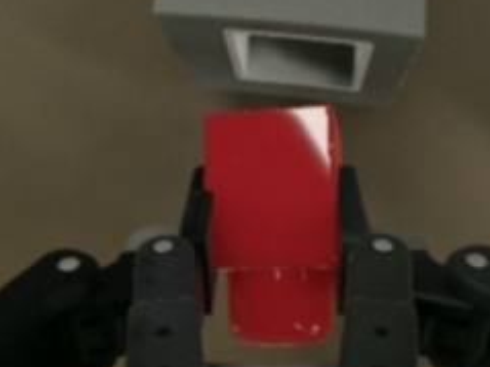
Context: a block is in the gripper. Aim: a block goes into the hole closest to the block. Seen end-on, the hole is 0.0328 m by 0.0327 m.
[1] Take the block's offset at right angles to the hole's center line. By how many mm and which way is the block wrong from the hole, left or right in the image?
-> 3.6 mm left

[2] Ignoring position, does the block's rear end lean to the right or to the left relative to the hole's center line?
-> right

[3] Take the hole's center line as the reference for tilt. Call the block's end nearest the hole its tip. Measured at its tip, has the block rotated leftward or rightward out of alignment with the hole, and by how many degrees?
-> Leftward, 8°

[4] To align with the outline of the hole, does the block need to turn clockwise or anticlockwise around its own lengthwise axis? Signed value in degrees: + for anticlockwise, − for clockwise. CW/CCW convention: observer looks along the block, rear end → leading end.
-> -8

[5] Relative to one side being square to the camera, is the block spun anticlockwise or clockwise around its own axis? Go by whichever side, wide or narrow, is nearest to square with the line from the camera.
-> anticlockwise

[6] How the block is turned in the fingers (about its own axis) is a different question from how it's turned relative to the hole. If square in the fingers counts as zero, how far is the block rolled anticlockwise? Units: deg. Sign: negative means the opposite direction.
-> 9

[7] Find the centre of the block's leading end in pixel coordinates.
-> [277, 126]

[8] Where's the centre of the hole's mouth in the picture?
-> [298, 62]

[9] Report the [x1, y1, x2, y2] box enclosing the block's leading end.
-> [203, 104, 340, 144]

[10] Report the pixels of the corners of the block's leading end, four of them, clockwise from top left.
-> [203, 113], [332, 104], [340, 138], [233, 144]

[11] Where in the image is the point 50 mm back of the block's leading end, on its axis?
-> [280, 316]

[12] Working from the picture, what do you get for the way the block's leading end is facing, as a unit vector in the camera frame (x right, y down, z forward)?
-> [0.00, -0.99, 0.16]

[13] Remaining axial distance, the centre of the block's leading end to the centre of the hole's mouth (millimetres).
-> 18.1 mm

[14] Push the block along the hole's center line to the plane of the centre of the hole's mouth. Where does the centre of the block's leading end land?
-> [284, 63]
